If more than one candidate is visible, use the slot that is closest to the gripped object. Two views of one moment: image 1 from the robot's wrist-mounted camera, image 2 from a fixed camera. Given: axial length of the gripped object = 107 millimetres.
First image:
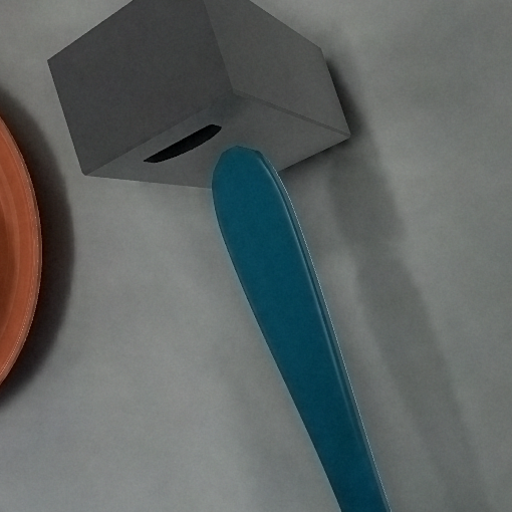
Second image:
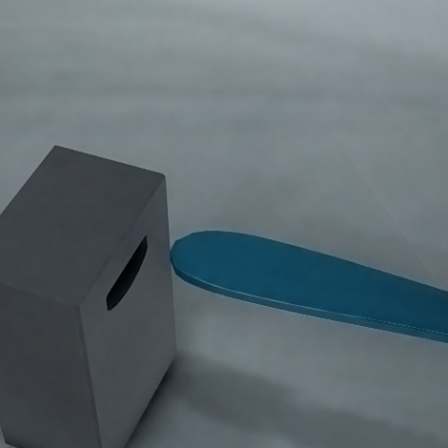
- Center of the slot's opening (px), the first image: (185, 145)
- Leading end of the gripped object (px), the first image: (231, 150)
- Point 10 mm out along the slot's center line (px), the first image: (204, 203)
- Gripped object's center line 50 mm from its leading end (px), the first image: (352, 451)
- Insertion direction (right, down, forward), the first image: [-0.32, -0.95, 0.06]
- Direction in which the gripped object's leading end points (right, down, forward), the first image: [-0.37, -0.93, 0.04]
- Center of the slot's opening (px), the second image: (127, 276)
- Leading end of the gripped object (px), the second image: (172, 250)
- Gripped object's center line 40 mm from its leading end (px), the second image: (421, 321)
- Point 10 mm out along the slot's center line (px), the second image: (187, 294)
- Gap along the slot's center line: 4.2 mm
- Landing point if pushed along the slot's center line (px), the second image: (148, 243)
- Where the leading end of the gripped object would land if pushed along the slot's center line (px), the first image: (223, 125)
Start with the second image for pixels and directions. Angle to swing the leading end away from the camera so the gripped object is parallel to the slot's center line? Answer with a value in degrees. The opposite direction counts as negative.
4
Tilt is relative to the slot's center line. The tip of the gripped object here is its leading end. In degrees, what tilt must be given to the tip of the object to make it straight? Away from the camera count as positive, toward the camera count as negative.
+4°
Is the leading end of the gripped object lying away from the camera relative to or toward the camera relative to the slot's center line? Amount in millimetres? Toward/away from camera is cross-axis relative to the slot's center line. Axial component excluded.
Away, 5.0 mm
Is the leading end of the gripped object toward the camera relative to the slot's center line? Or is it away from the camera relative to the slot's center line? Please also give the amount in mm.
Away, 5.0 mm
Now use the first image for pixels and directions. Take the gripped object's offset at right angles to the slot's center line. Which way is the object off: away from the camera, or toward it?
toward
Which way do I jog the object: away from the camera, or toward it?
away
